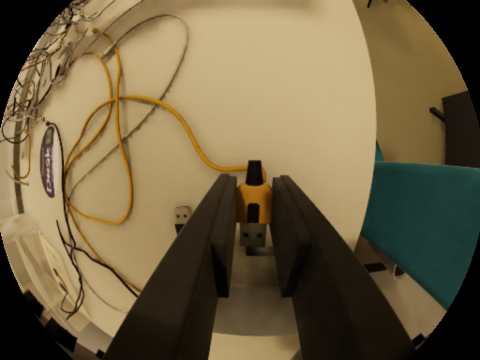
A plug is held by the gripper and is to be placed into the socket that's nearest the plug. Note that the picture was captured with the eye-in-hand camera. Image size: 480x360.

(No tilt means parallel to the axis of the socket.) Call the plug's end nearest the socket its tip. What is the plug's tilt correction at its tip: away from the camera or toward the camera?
The tip needs 3° toward the camera.
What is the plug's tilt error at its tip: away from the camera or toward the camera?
The tip is off by 3° away from the camera.
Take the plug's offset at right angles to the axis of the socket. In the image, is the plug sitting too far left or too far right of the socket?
Left
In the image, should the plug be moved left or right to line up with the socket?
Right
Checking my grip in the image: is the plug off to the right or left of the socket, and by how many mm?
Left, 5.3 mm
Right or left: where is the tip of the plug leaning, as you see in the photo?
left
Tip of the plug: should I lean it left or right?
Right.
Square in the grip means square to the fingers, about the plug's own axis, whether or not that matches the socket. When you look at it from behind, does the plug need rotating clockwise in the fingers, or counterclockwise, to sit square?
counterclockwise
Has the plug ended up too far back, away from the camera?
Yes
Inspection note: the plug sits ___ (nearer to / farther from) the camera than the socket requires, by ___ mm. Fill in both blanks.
Farther from, 2.6 mm
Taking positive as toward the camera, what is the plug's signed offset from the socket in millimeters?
-2.6 mm
